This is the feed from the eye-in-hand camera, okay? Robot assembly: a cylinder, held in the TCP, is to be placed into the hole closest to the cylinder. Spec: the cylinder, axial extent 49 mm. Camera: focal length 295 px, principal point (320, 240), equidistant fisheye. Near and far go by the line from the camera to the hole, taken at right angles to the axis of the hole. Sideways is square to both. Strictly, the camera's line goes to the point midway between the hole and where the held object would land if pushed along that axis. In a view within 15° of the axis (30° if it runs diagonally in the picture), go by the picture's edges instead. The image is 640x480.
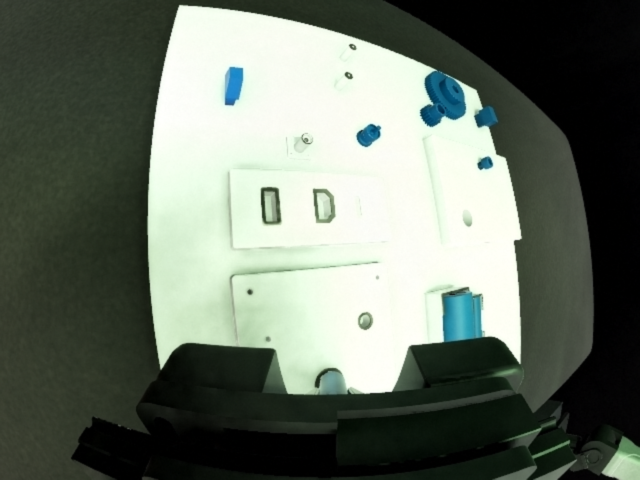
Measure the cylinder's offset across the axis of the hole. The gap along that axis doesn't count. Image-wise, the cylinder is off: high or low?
High
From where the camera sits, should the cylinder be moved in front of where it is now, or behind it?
behind
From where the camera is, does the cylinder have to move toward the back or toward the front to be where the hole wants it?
back
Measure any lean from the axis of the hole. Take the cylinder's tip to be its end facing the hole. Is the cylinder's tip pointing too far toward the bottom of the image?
No
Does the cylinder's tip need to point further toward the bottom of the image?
Yes
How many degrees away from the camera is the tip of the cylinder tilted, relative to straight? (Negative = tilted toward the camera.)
24°
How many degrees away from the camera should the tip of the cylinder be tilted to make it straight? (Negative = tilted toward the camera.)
-24°
